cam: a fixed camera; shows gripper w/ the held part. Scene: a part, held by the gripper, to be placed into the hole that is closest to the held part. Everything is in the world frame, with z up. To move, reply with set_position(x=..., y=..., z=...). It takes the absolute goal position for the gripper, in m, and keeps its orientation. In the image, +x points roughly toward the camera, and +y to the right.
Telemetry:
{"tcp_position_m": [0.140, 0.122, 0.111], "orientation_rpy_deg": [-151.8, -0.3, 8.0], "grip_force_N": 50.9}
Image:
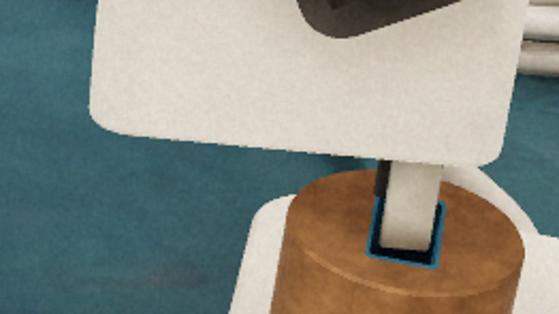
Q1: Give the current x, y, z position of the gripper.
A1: [0.140, 0.122, 0.111]

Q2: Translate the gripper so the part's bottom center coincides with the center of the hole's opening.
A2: set_position(x=0.138, y=0.123, z=0.109)
